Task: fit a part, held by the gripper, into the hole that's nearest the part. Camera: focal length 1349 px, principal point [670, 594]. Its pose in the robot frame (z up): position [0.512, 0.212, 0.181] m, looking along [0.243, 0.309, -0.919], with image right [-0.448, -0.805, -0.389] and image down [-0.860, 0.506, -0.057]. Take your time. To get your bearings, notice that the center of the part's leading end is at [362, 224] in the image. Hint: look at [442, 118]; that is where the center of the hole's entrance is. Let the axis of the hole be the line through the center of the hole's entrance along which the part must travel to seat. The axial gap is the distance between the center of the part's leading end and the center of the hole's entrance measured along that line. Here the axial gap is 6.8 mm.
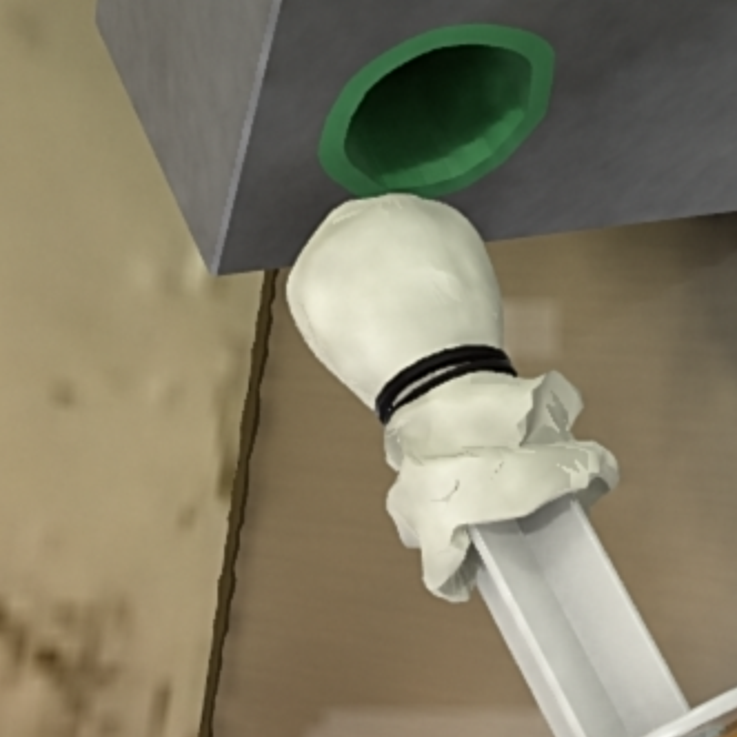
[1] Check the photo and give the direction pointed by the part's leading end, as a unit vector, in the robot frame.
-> [1.00, 0.00, 0.05]
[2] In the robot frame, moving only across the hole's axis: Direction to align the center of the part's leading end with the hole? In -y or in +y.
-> -y
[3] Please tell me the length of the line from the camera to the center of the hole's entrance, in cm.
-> 14.5 cm
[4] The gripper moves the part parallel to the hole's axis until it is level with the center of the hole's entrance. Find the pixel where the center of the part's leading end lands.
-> [335, 169]
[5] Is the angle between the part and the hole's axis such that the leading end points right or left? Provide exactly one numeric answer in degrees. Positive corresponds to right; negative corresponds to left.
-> -1
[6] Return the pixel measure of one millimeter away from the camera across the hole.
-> 6.2
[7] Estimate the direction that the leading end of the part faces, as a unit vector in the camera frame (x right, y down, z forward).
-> [-0.47, -0.86, 0.19]
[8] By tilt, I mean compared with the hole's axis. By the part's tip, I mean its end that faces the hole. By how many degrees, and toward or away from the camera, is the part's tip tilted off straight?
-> 3 degrees, toward the camera.
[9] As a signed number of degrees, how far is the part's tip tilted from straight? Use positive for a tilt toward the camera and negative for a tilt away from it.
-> +3°
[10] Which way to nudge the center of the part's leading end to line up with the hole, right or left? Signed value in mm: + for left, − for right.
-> -11.8
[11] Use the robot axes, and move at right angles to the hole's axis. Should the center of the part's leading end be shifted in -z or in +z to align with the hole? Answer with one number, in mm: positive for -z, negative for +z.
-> 4.3
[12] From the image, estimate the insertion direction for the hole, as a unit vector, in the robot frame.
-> [1.00, 0.00, 0.00]
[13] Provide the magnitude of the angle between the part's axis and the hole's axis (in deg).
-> 3°
